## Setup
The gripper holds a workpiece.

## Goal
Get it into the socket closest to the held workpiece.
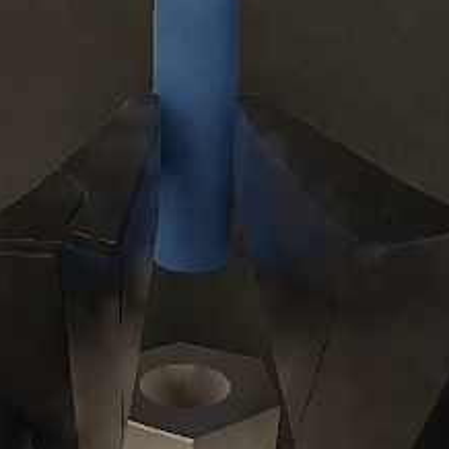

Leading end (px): [191, 260]
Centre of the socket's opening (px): [185, 384]
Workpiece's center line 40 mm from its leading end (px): [196, 49]
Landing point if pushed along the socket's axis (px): [187, 361]
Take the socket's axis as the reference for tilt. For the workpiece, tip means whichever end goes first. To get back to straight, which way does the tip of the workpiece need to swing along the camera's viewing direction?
Toward the camera
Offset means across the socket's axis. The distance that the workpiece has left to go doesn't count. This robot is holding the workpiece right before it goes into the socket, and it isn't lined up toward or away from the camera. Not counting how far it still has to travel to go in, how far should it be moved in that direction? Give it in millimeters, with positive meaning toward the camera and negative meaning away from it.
+9.2 mm
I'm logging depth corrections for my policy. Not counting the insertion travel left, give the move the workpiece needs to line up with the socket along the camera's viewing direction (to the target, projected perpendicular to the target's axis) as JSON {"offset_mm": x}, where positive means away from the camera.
{"offset_mm": -9.2}
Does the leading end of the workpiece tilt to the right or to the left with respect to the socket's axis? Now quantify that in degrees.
0 deg
